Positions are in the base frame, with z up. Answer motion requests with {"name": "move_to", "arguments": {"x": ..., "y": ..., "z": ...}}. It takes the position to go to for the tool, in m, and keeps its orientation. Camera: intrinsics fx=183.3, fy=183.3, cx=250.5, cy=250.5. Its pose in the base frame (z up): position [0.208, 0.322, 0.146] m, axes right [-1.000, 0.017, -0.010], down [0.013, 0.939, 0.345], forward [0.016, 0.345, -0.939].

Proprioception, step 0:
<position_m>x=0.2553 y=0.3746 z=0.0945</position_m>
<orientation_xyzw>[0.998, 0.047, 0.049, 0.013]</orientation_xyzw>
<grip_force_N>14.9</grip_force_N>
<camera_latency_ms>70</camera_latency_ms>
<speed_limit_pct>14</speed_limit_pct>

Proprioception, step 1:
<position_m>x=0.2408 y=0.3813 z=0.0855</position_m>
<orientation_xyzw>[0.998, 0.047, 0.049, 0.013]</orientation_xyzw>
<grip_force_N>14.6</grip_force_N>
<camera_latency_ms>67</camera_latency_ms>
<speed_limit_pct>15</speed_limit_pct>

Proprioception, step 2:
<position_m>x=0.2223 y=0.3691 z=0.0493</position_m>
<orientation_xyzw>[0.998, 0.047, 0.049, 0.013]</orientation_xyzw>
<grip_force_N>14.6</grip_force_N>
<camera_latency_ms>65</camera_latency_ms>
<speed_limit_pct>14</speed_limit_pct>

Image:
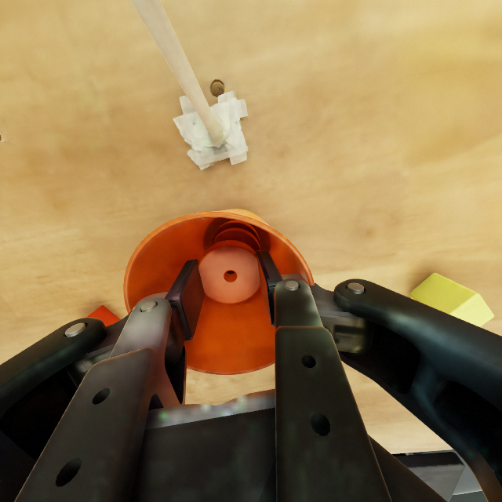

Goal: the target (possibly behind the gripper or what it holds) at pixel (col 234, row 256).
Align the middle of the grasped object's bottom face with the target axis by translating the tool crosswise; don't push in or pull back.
{"name": "move_to", "arguments": {"x": 0.2216, "y": 0.3692, "z": 0.0493}}
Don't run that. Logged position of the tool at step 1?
x=0.2408 y=0.3813 z=0.0855
